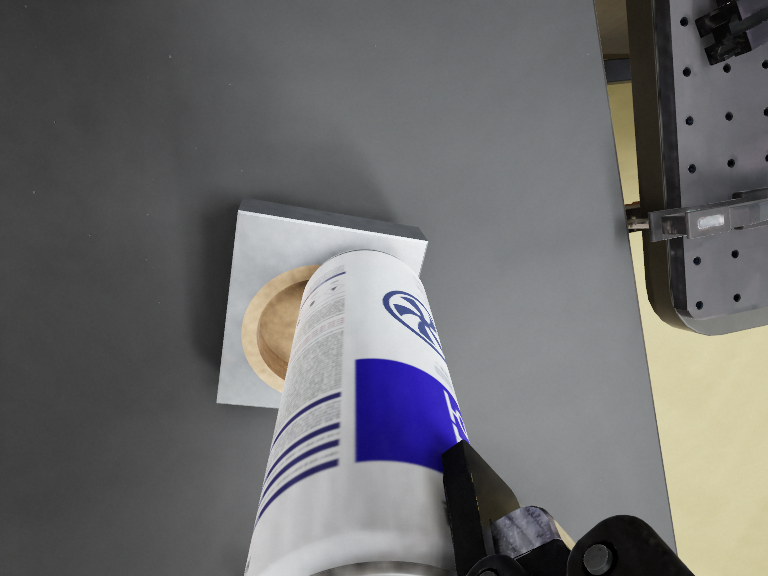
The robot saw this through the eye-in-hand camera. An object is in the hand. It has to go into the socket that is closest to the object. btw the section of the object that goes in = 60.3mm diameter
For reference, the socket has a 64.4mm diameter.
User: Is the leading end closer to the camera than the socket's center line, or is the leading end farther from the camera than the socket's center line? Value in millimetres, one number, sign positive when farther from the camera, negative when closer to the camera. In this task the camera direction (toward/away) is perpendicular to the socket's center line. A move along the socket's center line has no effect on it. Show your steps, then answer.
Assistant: Leading end at (364, 304), socket at (319, 336)
Gap along the axis ≈ 11.2 mm
Pushed straight in, it lands at (362, 294)
Its miss has a component of 34.1 px closer to the camera
Scale that way ≈ 1.74 px/mm
Offset = 34.1 / 1.74 = 19.6 mm
=> -19.6
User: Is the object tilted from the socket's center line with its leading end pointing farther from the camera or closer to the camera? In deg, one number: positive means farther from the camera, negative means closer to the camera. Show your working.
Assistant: Leading end at (364, 304)
50 mm back along its center line: (366, 358)
If it were straight, that would be at (377, 356)
The difference has a component of 0.9 px farther from the camera
At about 2.13 px/mm, that's 0.9 / 2.13 = 0.4 mm
Its back end leans asin(0.4 / 50) = 0° that way
=> 0
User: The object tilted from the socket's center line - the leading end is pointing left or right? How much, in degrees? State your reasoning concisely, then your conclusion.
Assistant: Leading end at (364, 304)
50 mm back along its center line: (366, 358)
If it were straight, that would be at (377, 356)
The difference has a component of 11.5 px left
At about 2.48 px/mm, that's 11.5 / 2.48 = 4.6 mm
Its back end leans asin(4.6 / 50) = 5° that way, so its leading end points right
=> 5 deg right
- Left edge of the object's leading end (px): (305, 310)
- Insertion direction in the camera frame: [-0.14, -0.39, 0.91]
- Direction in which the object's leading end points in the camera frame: [-0.05, -0.41, 0.91]
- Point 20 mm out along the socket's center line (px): (321, 355)
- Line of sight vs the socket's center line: 28 deg
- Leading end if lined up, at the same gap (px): (320, 346)
